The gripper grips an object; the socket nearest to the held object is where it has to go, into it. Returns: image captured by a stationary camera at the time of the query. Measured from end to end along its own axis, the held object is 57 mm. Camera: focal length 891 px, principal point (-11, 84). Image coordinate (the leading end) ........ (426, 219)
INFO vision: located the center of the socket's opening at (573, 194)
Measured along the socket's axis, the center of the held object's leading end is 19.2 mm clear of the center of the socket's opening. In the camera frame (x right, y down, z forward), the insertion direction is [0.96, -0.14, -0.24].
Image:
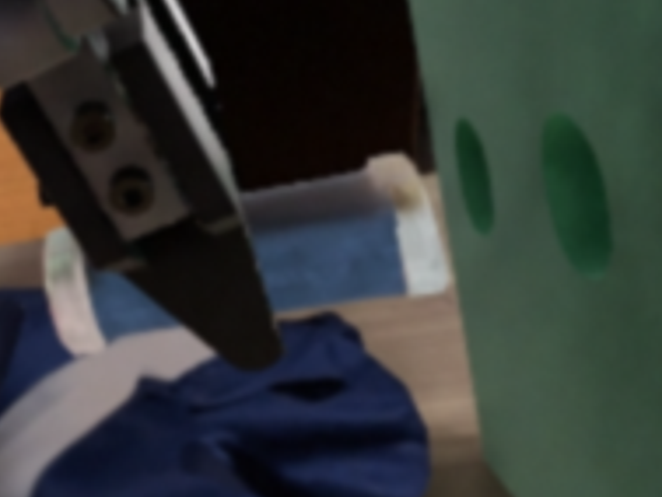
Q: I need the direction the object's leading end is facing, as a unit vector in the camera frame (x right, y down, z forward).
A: [0.93, -0.25, -0.29]

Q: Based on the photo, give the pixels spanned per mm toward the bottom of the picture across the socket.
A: 7.2

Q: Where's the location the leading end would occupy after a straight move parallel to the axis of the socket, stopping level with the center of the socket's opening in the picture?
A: (570, 206)

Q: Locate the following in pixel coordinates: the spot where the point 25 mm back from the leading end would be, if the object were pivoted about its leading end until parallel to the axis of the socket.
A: (252, 236)

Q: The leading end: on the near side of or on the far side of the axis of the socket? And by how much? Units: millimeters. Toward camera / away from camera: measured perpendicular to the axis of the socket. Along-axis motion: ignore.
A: 1.9 mm to the far side

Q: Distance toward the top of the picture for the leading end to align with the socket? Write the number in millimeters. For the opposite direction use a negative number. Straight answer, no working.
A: 1.6

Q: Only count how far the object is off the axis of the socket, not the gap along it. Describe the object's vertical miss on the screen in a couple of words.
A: Too far down

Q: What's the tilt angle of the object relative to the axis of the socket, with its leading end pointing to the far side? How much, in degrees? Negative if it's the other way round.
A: -4

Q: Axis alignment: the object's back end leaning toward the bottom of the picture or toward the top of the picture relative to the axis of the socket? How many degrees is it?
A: 6° down

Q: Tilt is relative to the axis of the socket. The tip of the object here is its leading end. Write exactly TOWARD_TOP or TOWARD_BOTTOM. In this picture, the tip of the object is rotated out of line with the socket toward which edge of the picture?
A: TOWARD_TOP

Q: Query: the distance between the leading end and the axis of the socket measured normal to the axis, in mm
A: 2.5
